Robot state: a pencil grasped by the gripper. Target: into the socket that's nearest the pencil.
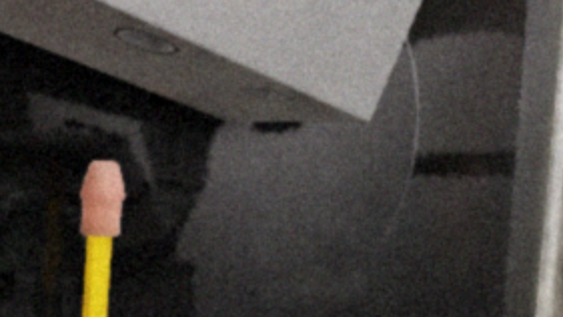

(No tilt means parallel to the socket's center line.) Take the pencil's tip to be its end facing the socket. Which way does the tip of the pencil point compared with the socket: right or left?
Left

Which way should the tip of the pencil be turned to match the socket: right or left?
Right

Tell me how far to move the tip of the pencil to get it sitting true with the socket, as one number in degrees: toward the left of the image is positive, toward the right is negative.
-15°
